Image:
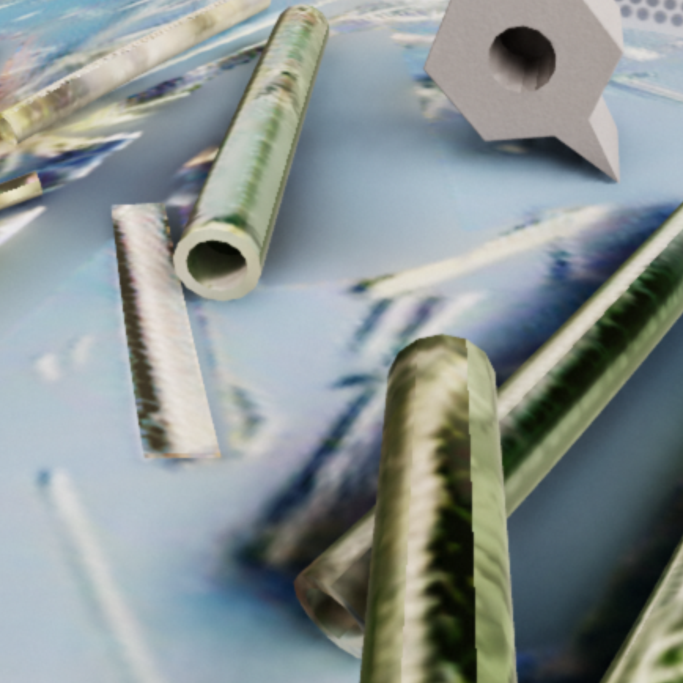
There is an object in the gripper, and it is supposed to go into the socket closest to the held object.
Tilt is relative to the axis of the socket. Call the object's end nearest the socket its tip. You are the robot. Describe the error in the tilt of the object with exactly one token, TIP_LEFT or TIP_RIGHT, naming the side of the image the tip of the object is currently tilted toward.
TIP_LEFT

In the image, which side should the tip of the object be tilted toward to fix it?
Right

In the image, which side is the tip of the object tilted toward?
Left

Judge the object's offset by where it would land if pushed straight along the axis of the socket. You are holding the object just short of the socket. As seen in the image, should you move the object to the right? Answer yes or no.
Yes

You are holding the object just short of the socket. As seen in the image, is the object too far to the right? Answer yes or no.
No

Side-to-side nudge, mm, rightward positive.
3.8 mm

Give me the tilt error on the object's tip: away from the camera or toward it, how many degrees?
Away from the camera, 8°

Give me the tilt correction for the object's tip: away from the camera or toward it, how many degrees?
Toward the camera, 8°

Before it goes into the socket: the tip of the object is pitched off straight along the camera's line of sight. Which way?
Away from the lens

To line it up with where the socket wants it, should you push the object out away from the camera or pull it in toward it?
Pull in

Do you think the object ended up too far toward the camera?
No
